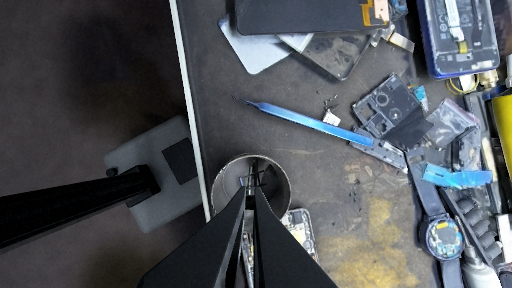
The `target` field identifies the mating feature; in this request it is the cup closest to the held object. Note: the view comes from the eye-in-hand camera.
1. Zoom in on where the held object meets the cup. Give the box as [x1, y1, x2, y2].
[180, 130, 320, 270]
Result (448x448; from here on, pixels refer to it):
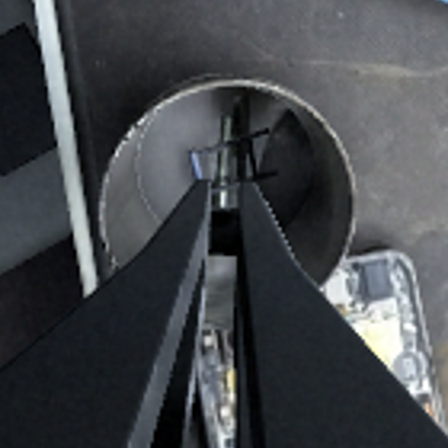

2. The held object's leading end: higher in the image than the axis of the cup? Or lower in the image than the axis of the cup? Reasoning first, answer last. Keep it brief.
Leading end at [223, 227], cup at [229, 205]
Gap along the axis ≈ 5.8 mm
Pushed straight in, it lands at [223, 220]
Its miss has a component of 14.8 px toward the bottom of the picture
Scale that way ≈ 4.54 px/mm
Offset = 14.8 / 4.54 = 3.3 mm
=> Lower

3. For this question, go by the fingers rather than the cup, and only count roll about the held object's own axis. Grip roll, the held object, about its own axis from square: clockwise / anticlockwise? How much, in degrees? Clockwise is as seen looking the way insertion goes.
Clockwise, 1 degree

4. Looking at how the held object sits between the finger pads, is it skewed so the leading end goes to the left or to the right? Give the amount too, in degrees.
Can't tell exactly from this view: probably between 15 degrees left and 18 degrees right. I'd look again from closer, or from another side.

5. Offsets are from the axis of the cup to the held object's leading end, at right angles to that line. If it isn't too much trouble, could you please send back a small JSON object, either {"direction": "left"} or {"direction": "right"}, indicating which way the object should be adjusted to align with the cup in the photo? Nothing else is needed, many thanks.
{"direction": "right"}
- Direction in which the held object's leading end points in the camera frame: [-0.05, 0.12, 0.99]
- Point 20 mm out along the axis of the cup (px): [231, 230]
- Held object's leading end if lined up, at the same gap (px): [229, 211]
